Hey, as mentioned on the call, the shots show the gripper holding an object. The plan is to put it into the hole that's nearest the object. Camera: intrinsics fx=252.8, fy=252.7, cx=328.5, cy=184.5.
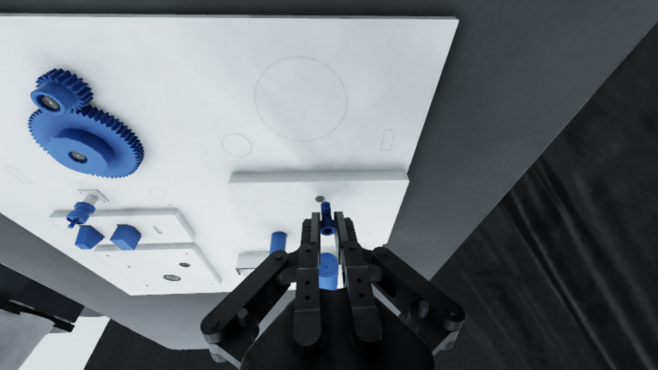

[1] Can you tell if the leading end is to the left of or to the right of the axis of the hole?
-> right

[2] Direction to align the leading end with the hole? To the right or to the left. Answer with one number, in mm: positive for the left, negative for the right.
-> 4.4

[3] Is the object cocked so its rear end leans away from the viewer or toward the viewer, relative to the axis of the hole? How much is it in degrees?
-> toward, 3°
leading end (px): (325, 204)
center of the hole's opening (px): (320, 199)
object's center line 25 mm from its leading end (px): (327, 227)
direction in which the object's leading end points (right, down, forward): [-0.08, -0.69, 0.72]
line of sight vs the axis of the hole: 51°
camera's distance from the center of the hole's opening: 22.5 cm
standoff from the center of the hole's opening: 7.5 mm
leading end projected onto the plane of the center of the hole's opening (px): (325, 197)
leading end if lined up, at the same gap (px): (320, 206)
